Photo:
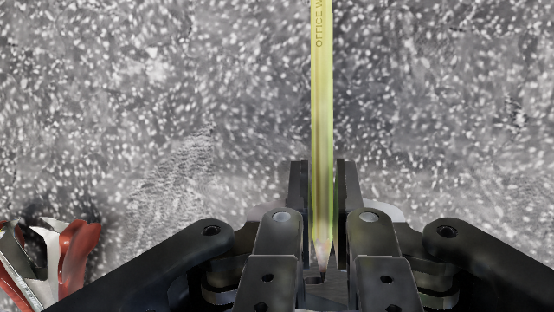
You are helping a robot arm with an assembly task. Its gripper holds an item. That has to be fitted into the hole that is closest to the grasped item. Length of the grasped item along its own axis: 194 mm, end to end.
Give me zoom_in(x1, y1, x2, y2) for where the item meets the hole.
zoom_in(280, 210, 380, 310)
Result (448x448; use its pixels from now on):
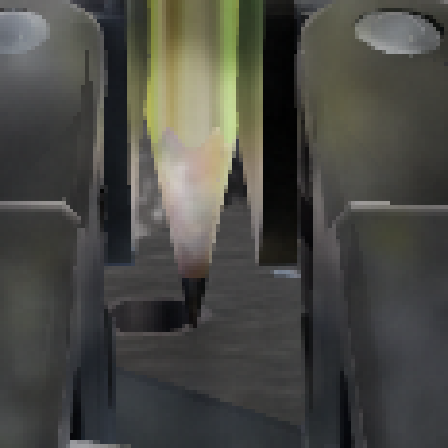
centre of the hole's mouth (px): [150, 315]
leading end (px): [193, 327]
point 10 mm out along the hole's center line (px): [142, 200]
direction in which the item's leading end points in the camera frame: [0.01, 1.00, 0.07]

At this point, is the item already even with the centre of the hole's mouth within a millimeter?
yes
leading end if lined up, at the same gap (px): [150, 315]
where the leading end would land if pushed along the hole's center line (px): [193, 327]
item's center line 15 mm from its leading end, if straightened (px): [182, 149]

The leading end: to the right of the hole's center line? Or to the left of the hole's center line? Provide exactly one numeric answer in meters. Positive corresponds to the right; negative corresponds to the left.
+0.0036

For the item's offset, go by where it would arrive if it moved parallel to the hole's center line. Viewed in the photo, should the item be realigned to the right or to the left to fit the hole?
Left

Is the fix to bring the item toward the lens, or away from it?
Away from the lens, 3.3 mm.

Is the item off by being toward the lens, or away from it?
Toward the lens, 3.3 mm.

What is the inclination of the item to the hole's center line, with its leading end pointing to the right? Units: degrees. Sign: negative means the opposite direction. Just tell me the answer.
-3.4

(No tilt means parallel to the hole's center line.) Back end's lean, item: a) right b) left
a
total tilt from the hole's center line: 3.4°
